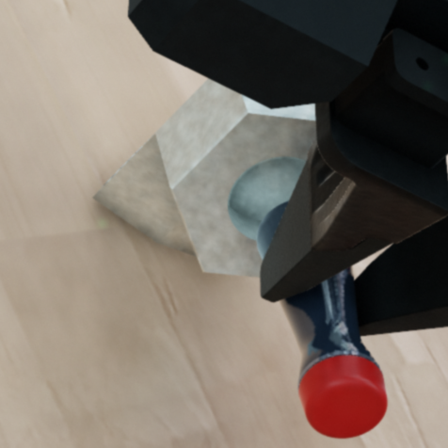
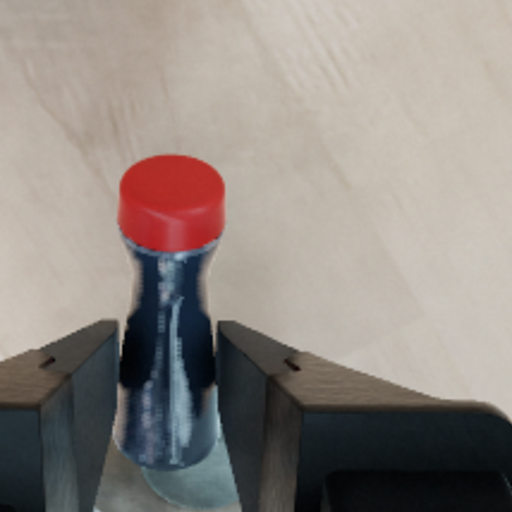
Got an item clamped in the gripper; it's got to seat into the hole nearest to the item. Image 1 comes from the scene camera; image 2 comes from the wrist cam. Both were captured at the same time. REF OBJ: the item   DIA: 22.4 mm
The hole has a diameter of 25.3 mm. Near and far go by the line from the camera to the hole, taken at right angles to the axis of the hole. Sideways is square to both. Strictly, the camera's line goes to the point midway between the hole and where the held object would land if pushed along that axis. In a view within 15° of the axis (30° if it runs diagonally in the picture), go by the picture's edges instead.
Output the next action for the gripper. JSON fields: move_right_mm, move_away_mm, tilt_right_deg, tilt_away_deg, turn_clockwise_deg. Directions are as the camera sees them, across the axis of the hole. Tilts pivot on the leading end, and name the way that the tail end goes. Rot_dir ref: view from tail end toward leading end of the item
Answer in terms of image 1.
{"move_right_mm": -2.4, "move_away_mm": -7.4, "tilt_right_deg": 4, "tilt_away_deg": -2, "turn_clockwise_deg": 0}
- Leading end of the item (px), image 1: (301, 232)
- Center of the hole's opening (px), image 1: (278, 200)
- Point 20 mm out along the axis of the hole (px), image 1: (295, 246)
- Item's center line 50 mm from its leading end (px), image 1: (336, 370)
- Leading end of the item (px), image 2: (166, 431)
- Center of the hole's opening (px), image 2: (200, 458)
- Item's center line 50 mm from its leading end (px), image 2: (170, 241)
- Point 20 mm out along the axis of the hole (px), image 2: (203, 398)
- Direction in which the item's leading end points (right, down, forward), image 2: [-0.02, 0.72, 0.69]
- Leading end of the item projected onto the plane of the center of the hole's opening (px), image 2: (165, 447)
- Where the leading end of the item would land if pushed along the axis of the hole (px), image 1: (296, 219)
